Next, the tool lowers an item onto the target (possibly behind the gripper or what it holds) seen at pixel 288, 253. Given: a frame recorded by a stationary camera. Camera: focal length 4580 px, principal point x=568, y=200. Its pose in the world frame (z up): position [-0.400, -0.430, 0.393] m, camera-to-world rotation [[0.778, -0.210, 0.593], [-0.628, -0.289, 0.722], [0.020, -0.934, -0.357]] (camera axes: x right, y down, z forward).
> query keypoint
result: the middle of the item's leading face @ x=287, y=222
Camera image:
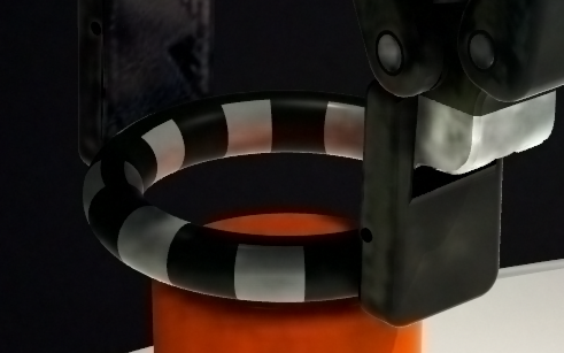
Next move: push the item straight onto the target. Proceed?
Not yet. Tilt the item's rear end 4 degrees away from the camera, pivoting on its bottom. Then slide it straight on.

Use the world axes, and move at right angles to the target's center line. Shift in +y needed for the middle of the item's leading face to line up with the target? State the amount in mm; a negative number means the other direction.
0.5

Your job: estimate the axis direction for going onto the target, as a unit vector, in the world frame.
[0.00, 0.00, -1.00]

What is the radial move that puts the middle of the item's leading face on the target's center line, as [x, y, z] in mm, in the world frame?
[0.5, 0.5, 0.0]

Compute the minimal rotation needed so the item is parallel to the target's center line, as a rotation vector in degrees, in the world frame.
[-3, 2, 0]

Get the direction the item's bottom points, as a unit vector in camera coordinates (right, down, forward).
[-0.03, 0.91, 0.42]

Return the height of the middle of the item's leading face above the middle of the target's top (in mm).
5.2

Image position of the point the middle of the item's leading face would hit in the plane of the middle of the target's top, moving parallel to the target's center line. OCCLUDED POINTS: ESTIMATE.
x=287, y=255

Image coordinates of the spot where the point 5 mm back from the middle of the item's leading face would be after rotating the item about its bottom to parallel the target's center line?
x=287, y=190
